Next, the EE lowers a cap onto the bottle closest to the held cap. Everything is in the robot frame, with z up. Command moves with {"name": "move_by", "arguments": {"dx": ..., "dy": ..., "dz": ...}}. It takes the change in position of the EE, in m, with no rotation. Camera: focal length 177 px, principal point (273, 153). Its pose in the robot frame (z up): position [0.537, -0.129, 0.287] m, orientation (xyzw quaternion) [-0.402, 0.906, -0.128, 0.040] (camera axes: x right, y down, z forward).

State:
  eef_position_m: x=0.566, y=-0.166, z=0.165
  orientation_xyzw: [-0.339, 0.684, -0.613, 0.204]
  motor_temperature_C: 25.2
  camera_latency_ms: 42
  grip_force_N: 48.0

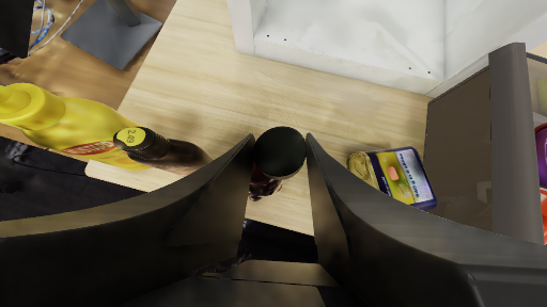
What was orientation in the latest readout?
[-0.339, 0.684, -0.613, 0.204]
